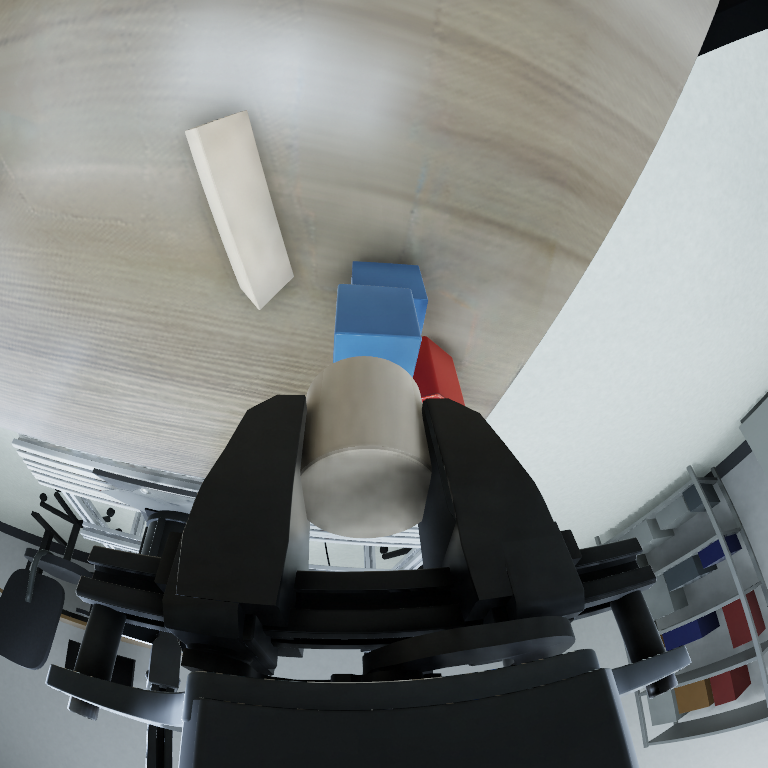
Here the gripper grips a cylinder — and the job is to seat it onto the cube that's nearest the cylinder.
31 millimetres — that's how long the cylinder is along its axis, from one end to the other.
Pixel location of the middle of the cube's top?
[374, 369]

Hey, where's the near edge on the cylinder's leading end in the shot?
[360, 354]

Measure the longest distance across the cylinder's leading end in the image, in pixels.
114 px

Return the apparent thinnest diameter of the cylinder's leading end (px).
90 px

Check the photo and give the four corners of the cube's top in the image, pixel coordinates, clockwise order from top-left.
[333, 332], [423, 337], [408, 400], [331, 397]

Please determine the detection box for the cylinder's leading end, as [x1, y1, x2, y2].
[306, 354, 420, 445]

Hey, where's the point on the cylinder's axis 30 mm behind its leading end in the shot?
[366, 497]

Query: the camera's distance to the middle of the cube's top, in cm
12.6 cm

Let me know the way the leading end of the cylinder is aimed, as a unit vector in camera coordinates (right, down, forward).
[-0.06, -0.57, 0.82]

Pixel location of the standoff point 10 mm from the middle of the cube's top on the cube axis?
[375, 391]

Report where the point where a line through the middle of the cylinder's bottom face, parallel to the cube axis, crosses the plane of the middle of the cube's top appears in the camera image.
[361, 337]

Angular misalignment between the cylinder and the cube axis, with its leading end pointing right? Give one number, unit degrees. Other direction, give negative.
0

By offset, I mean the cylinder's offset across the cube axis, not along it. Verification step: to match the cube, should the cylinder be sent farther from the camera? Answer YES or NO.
YES

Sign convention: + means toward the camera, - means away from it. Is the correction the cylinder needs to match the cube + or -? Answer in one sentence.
The correction is -.

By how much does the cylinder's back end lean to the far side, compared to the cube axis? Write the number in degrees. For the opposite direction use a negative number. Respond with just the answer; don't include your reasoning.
-11

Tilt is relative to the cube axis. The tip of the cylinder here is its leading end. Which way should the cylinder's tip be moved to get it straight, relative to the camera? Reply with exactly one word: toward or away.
toward

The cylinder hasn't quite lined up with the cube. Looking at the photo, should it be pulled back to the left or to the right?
It should be pulled back to the right.

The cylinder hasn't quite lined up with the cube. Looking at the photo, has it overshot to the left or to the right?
It has overshot to the left.

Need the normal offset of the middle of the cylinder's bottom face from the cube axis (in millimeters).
13.8 mm
